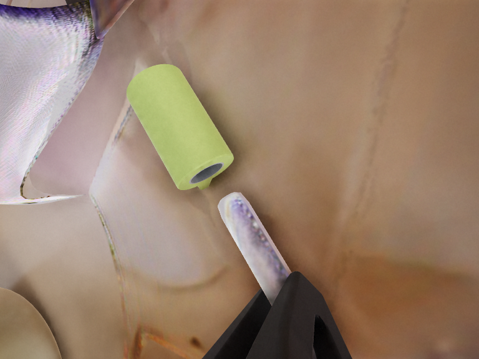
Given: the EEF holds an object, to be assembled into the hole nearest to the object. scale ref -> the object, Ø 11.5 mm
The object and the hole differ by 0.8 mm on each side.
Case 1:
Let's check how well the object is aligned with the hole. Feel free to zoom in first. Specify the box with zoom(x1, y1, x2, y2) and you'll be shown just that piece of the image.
zoom(120, 120, 330, 330)
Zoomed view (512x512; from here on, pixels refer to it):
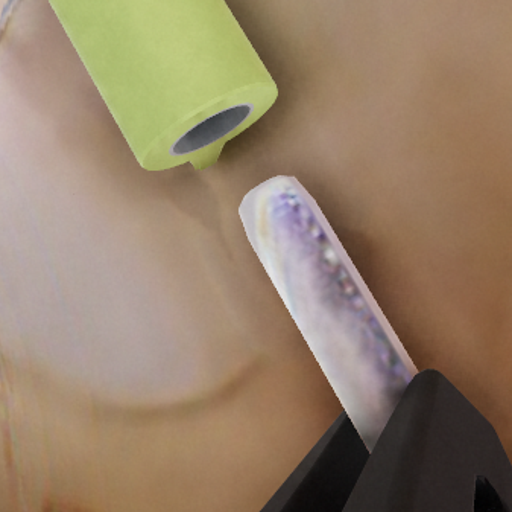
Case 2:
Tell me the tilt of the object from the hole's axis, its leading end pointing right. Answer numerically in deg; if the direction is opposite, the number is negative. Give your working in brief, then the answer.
Leading end at (263, 187)
30 mm back along its center line: (367, 366)
If it were straight, that would be at (367, 364)
The difference has a component of 1.3 px left
At about 6.99 px/mm, that's 1.3 / 6.99 = 0.2 mm
Its rear end leans asin(0.2 / 30) = 0° that way
Final answer: 0
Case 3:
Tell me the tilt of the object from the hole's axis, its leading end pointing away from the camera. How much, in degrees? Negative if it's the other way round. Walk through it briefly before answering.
If it were straight, the object would be seen about 82° from end-on
It's seen about 78° from end-on
Its rear end leans 82 - 78 = 4° closer to the camera, so its leading end points farther from the camera
Final answer: 4
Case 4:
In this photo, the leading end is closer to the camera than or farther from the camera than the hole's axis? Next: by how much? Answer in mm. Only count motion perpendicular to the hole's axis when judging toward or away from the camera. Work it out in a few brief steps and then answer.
Leading end at (263, 187), hole at (212, 130)
Gap along the axis ≈ 11.1 mm
Pushed straight in, it lands at (227, 126)
Its miss has a component of 4.6 px farther from the camera
Scale that way ≈ 1.62 px/mm
Offset = 4.6 / 1.62 = 2.8 mm
Final answer: 2.8 mm farther
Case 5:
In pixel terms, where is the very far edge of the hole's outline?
(217, 138)
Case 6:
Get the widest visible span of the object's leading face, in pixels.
66
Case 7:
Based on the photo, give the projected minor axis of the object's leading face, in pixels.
13
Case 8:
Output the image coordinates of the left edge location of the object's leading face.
(234, 204)
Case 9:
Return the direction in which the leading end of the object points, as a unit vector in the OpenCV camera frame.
[-0.51, -0.83, 0.24]
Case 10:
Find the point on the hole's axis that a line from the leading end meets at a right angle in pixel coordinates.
(249, 192)
